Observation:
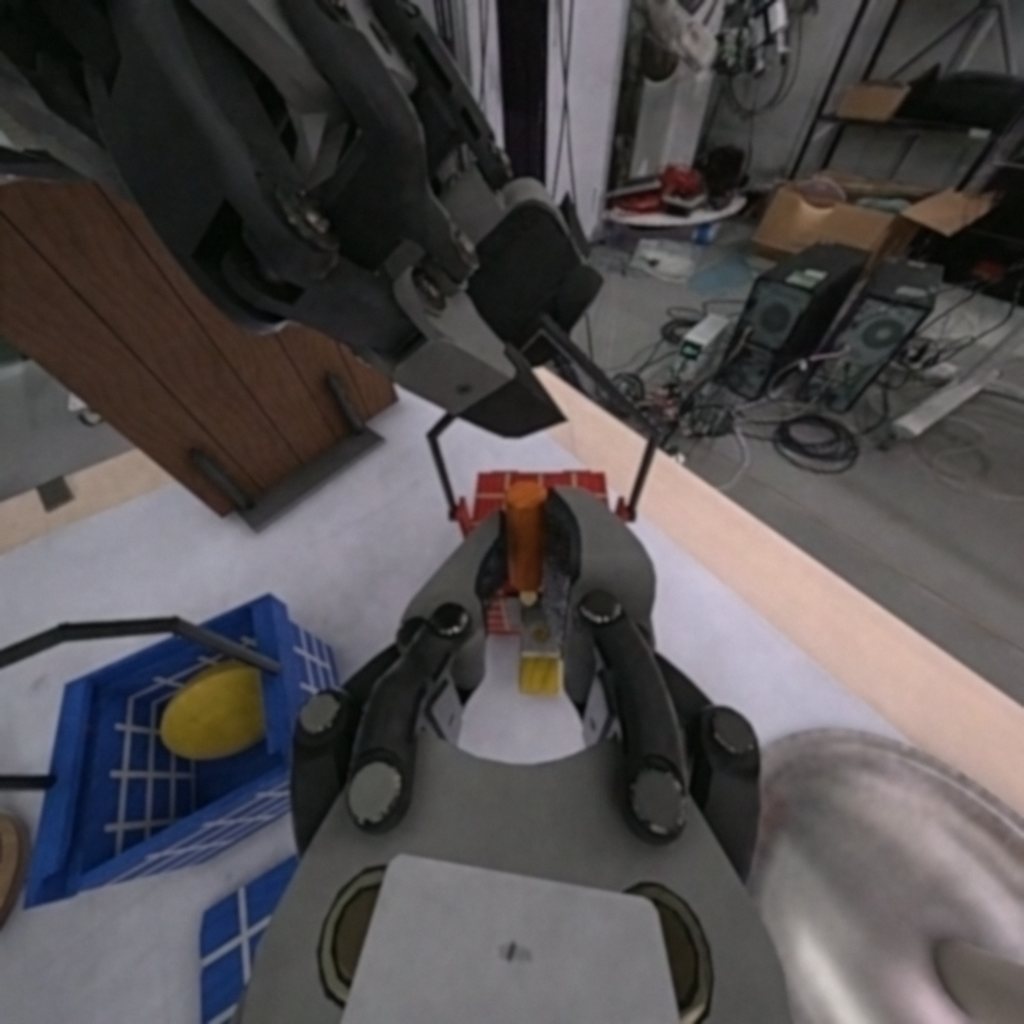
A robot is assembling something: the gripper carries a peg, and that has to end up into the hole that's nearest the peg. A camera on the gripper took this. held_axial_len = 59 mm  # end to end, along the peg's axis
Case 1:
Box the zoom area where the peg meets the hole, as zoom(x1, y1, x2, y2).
zoom(460, 540, 580, 660)
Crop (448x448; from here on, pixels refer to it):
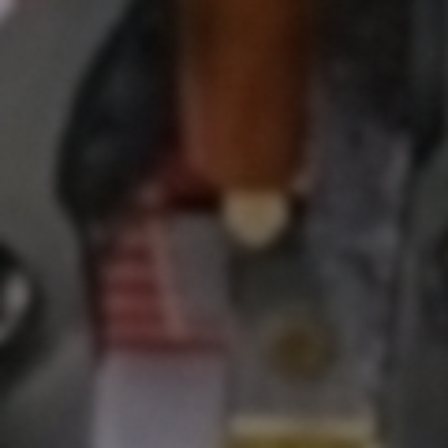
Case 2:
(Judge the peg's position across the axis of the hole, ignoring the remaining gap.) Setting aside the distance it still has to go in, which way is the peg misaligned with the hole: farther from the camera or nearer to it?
Farther
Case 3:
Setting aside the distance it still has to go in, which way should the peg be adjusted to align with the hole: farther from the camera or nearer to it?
Nearer
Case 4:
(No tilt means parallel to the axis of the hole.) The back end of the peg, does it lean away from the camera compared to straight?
Yes
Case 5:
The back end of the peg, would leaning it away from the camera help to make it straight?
No
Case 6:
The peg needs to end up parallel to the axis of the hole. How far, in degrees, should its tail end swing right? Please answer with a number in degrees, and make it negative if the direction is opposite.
-0.5
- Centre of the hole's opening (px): [298, 344]
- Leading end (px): [255, 230]
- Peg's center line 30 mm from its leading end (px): [250, 53]
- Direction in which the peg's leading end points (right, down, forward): [0.05, 0.74, 0.67]
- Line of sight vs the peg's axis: 34.0 degrees
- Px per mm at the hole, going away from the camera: 8.3
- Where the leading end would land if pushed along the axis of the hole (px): [259, 293]
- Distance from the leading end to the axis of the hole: 8 mm
